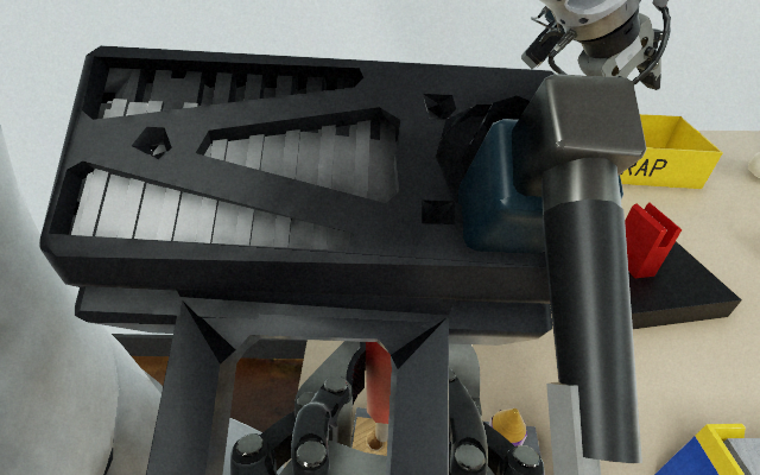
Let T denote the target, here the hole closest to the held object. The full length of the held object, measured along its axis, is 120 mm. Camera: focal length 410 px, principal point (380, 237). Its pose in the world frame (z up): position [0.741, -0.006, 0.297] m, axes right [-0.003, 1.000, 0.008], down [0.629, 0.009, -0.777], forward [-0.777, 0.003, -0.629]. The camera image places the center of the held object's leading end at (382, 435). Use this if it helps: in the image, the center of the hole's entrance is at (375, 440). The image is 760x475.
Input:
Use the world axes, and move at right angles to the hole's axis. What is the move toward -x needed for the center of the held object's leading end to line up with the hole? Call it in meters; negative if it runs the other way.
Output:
0.0083
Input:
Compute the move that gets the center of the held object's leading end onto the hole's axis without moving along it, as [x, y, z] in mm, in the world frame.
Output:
[-8.3, -4.3, 0.0]
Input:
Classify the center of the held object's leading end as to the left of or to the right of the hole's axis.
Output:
right
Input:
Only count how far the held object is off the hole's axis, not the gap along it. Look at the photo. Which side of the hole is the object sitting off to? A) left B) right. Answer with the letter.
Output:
B
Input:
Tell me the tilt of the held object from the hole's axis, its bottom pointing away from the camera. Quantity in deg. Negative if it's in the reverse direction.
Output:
5
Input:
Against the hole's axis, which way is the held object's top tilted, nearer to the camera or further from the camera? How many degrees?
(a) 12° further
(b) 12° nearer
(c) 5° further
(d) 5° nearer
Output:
d
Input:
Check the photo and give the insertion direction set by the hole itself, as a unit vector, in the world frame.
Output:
[0.00, 0.00, -1.00]
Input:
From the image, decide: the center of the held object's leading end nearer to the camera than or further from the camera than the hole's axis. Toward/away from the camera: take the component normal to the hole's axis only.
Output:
nearer
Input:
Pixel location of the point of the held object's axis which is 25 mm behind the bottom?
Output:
(383, 418)
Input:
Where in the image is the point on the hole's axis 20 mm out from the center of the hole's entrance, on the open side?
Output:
(375, 425)
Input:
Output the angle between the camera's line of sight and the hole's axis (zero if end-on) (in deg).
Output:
25°
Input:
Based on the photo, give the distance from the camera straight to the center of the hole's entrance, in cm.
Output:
30.7 cm
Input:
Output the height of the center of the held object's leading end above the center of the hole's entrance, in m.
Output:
0.0253 m
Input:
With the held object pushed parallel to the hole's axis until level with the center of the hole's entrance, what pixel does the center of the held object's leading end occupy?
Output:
(382, 453)
